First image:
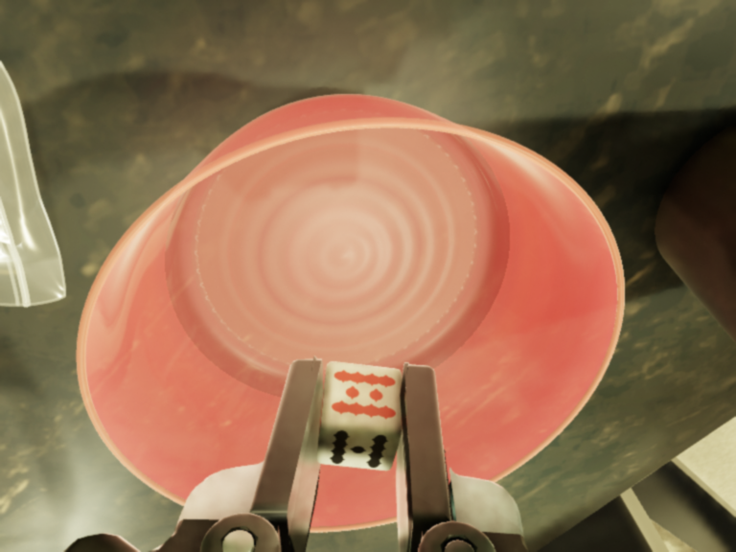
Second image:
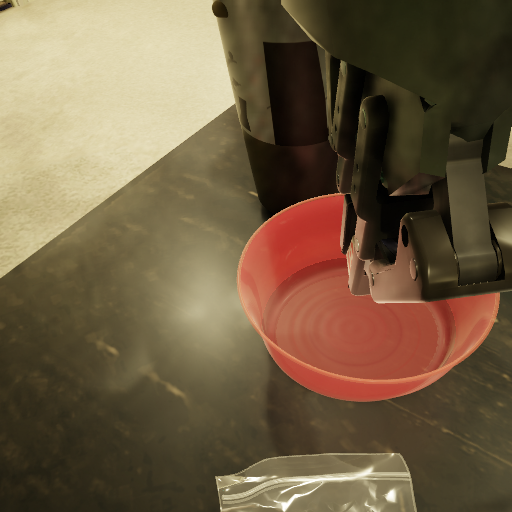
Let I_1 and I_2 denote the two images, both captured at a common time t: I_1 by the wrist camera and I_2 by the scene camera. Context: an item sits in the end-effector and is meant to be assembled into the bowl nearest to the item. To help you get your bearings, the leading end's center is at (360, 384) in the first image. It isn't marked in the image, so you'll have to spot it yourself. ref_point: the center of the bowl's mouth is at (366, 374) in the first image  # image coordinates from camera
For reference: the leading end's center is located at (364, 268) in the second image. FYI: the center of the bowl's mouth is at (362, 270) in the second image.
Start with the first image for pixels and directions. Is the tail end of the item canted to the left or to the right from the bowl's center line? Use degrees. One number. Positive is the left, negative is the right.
+12.9
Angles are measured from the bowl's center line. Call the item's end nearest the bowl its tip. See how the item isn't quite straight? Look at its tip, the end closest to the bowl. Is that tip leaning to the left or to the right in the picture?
Right
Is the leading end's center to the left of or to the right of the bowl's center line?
left
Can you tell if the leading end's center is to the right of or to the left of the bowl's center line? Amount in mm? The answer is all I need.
left, 1.7 mm
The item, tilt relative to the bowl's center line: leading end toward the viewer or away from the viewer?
toward
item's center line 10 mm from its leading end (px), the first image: (358, 424)
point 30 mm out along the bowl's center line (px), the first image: (393, 489)
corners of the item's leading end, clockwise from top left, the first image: (327, 358), (403, 366), (391, 409), (321, 401)
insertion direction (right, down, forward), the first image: [-0.17, -0.58, 0.80]
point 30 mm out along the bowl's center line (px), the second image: (367, 222)
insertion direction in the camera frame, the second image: [0.08, 0.71, 0.70]
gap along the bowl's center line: 3.0 mm
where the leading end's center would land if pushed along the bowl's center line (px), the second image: (363, 273)
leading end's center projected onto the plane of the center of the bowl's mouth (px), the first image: (358, 375)
